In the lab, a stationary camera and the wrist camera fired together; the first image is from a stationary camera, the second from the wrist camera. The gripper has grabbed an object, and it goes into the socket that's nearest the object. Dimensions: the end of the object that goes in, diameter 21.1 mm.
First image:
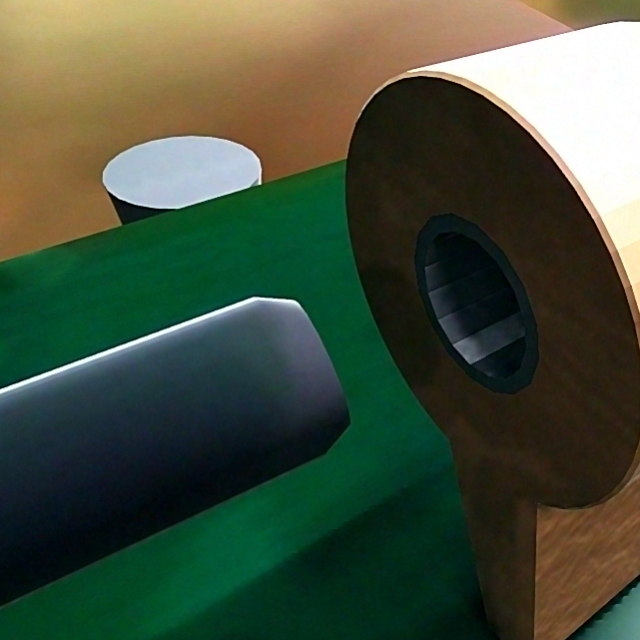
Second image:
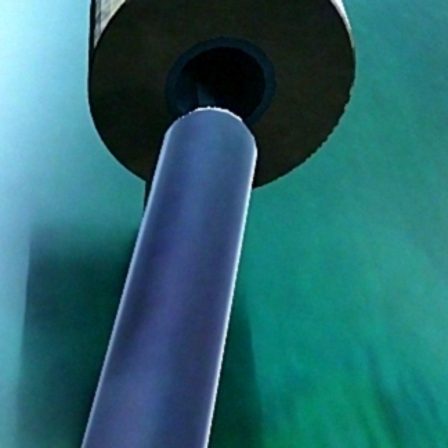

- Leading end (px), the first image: [320, 364]
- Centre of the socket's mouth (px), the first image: [473, 306]
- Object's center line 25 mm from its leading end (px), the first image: [103, 454]
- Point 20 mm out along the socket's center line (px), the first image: [346, 367]
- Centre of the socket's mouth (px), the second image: [219, 89]
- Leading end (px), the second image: [211, 139]
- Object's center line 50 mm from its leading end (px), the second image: [178, 293]
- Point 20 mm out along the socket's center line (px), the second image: [226, 135]
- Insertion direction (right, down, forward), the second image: [0.03, -0.75, 0.66]
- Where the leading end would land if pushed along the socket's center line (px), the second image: [205, 89]
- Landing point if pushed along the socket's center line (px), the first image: [457, 300]
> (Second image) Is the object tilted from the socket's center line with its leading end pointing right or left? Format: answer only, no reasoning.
Right
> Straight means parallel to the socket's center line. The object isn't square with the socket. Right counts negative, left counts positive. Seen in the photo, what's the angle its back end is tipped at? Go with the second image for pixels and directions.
12°
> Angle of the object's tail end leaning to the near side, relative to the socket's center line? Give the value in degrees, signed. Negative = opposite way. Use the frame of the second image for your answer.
-1
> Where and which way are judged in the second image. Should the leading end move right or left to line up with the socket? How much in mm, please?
Right, 3.4 mm
